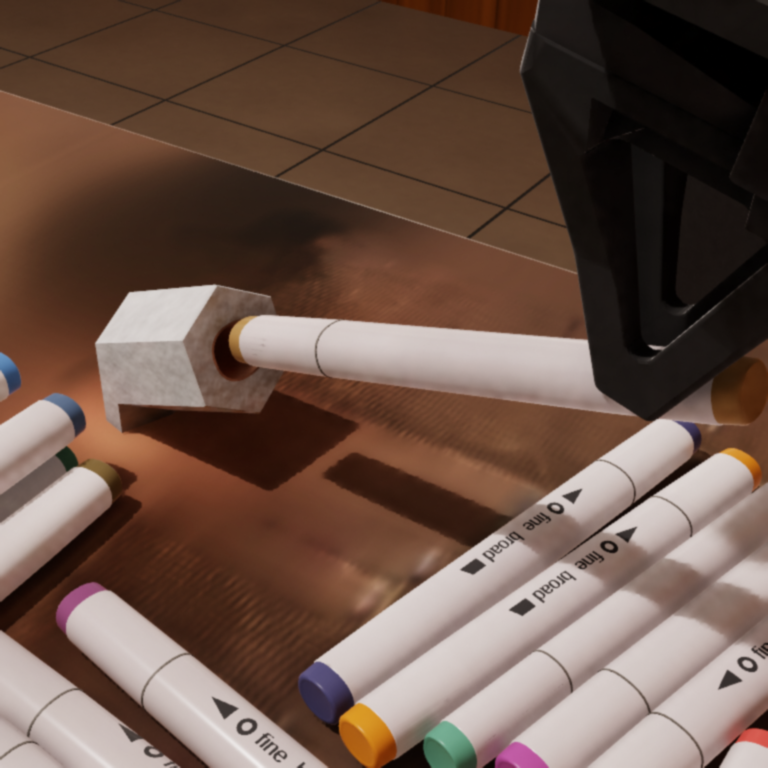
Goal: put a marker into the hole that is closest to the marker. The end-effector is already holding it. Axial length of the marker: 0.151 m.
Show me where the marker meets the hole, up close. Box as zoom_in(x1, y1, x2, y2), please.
zoom_in(170, 180, 440, 450)
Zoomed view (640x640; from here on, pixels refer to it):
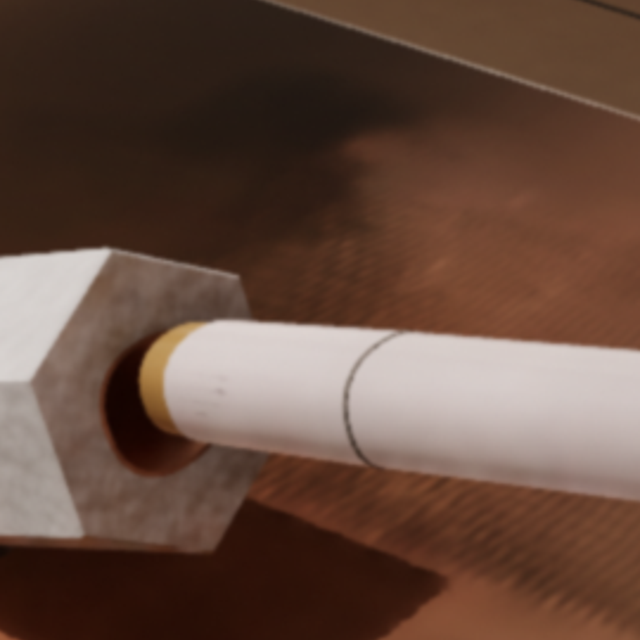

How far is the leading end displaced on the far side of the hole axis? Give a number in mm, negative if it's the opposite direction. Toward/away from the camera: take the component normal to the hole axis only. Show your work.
Leading end at (181,377), hole at (163,403)
Gap along the axis ≈ 5.9 mm
Pushed straight in, it lands at (151,378)
Its miss has a component of 11.3 px nearer to the camera
Scale that way ≈ 6.61 px/mm
Offset = 11.3 / 6.61 = 1.7 mm
So: -1.7

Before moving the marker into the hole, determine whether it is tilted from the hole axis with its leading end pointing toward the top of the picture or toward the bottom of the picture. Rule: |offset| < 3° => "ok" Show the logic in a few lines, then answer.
Leading end at (181,377)
50 mm back along its center line: (489,409)
If it were straight, that would be at (474,367)
The difference has a component of 42.5 px toward the bottom of the picture
At about 9.4 px/mm, that's 42.5 / 9.4 = 4.5 mm
Its tail end leans asin(4.5 / 50) = 5° that way, so its leading end points toward the top of the picture
So: up

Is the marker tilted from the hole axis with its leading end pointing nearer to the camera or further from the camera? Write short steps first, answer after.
If it were straight, the marker would be seen about 38° from end-on
It's seen about 41° from end-on
Its tail end leans 41 - 38 = 3° further from the camera, so its leading end points nearer to the camera
So: nearer
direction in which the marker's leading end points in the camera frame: [-0.74, -0.10, 0.67]
